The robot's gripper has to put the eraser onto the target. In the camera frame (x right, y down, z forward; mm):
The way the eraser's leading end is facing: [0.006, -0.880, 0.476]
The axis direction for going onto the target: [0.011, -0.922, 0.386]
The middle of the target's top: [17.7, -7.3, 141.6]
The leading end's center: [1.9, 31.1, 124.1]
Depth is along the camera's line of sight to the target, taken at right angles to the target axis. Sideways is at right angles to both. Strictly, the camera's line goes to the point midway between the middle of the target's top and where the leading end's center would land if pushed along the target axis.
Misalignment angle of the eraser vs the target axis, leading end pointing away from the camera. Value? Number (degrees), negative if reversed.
6
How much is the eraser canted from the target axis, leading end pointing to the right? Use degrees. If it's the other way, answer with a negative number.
-1
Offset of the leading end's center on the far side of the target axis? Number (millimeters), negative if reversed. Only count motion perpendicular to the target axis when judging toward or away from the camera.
-2.4
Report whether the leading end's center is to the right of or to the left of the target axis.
Left
